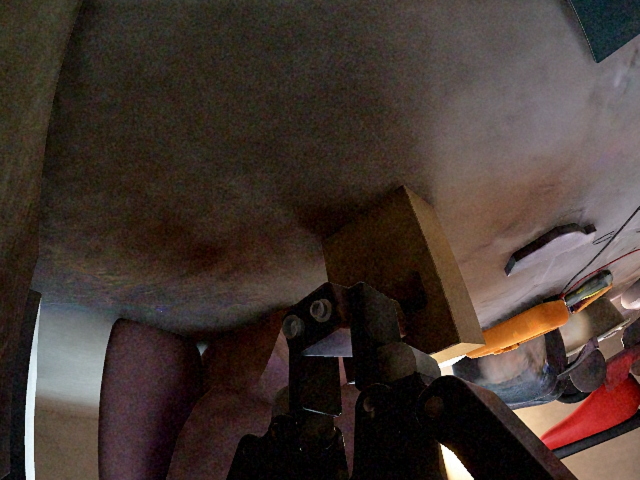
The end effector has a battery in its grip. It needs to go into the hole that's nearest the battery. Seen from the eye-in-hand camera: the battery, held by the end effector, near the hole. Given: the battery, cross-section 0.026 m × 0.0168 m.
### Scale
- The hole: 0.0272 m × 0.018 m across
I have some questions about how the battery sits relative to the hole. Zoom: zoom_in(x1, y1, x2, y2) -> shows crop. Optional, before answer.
zoom_in(280, 210, 480, 410)
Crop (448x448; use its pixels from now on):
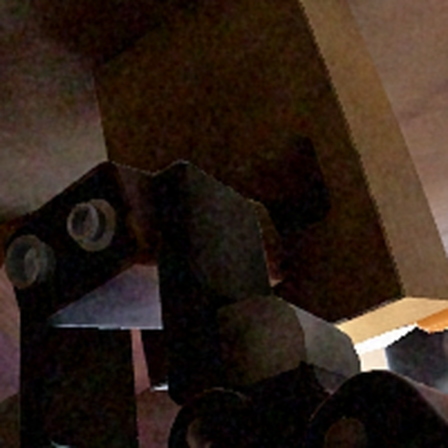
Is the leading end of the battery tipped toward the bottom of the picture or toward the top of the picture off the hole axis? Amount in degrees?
1° up
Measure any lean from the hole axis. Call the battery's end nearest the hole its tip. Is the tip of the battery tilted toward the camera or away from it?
away
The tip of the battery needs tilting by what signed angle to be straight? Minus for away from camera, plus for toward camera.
+4°
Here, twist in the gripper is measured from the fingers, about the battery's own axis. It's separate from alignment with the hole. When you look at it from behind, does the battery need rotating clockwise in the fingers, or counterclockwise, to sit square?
clockwise
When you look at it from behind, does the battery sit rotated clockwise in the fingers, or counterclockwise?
counterclockwise
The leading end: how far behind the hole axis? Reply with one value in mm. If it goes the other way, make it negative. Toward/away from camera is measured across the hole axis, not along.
4
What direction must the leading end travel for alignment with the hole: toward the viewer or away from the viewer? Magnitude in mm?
4 mm toward
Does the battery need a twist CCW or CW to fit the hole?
It needs an 8° twist CW.
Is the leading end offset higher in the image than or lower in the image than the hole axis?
lower
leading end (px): x=226, y=266
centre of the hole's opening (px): x=263, y=199
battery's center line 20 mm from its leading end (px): x=165, y=259
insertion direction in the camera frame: [0.71, 0.29, 0.64]
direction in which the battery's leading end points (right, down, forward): [0.67, 0.28, 0.69]
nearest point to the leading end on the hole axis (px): x=257, y=197
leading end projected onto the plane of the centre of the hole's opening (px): x=232, y=267
